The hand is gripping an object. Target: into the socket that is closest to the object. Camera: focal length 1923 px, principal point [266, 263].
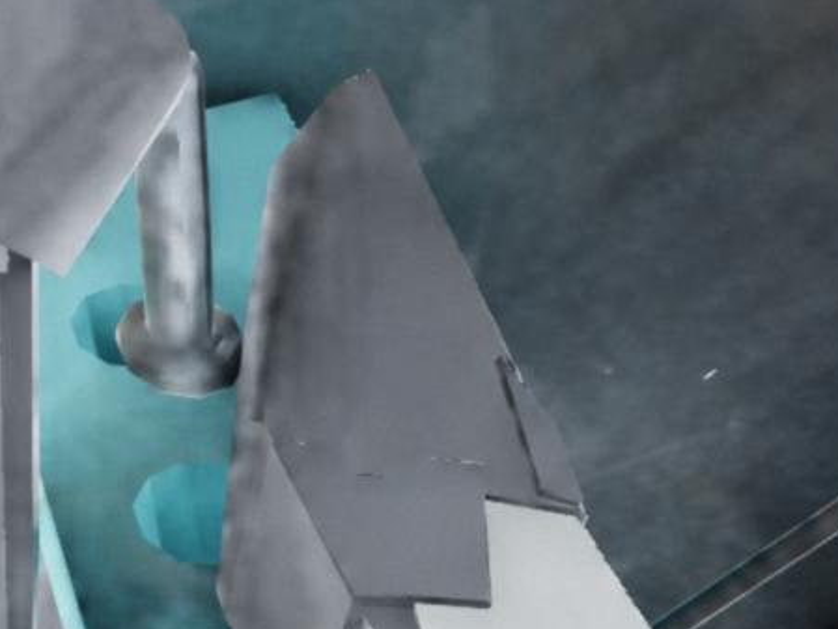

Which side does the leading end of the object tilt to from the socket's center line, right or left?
left
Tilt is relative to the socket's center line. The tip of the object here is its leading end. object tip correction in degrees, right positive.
4
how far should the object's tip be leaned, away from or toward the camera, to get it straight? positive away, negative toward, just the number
-2°
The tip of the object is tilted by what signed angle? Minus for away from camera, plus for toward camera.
-2°
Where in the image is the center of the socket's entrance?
[205, 512]
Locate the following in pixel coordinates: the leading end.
[182, 355]
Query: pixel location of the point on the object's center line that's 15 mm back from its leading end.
[169, 152]
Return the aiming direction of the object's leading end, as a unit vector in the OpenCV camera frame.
[0.01, 0.75, 0.66]
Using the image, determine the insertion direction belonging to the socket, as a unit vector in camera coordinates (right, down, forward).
[0.08, 0.76, 0.65]
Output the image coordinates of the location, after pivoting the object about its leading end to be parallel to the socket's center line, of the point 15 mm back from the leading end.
[151, 150]
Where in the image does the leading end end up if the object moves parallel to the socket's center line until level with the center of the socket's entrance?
[205, 513]
